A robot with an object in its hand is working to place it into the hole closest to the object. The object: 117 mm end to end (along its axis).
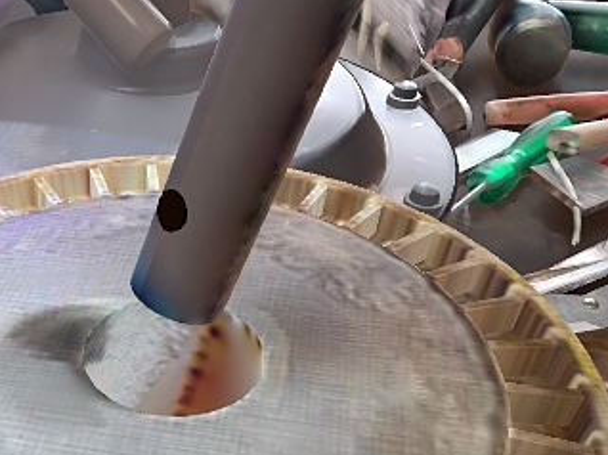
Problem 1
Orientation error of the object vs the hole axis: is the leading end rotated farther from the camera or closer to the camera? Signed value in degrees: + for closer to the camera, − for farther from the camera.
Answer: +8

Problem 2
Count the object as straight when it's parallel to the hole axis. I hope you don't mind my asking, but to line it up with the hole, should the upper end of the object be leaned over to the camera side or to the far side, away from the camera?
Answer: Camera side

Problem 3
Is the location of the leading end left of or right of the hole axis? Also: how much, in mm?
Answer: 0 mm

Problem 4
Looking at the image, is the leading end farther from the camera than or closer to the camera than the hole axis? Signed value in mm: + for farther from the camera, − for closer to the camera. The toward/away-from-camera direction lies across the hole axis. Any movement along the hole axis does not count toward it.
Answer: 0

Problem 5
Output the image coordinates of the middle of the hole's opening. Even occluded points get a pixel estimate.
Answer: (173, 353)

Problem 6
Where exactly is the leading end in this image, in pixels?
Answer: (175, 297)

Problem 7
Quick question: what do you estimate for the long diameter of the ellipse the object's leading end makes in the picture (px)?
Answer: 98

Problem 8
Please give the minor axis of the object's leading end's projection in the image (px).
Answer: 45

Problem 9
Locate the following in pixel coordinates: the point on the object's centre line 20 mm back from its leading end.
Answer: (227, 170)

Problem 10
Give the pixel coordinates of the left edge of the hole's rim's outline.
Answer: (82, 349)

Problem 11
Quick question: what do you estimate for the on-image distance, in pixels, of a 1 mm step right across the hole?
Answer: 6.6

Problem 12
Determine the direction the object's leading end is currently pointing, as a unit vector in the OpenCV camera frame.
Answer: [-0.32, 0.77, 0.54]

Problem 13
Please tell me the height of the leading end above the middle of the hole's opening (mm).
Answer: 10

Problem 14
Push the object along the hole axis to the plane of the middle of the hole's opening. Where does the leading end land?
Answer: (173, 353)

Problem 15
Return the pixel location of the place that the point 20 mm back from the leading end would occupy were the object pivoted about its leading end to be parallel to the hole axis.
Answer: (180, 170)

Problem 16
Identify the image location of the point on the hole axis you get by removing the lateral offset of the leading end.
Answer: (175, 297)
